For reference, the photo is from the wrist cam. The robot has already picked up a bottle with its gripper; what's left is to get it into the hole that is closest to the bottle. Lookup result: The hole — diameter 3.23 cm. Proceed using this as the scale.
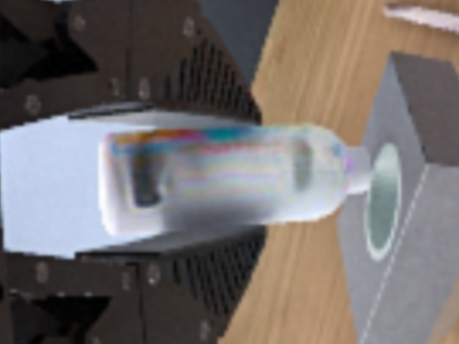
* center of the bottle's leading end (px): (361, 169)
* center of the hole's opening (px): (381, 201)
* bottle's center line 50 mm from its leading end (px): (217, 177)
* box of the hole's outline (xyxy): [367, 152, 397, 251]
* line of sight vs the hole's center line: 73 degrees
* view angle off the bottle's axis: 64 degrees
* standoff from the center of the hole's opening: 6 mm
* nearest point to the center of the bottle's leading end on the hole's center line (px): (365, 200)
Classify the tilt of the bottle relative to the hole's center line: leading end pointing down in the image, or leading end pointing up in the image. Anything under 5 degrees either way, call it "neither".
up
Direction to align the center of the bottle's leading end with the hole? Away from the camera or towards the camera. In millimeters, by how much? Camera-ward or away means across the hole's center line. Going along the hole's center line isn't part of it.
Can't tell exactly from this view: probably between 24 mm towards and 7 mm towards. A closer look or another angle would help.
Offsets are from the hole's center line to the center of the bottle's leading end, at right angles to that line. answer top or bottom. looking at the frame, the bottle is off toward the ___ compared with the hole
top
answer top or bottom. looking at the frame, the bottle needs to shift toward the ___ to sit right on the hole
bottom
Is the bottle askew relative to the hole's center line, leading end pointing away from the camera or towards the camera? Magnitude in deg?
away, 11 degrees
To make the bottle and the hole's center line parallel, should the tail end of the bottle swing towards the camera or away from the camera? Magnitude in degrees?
away, 11 degrees
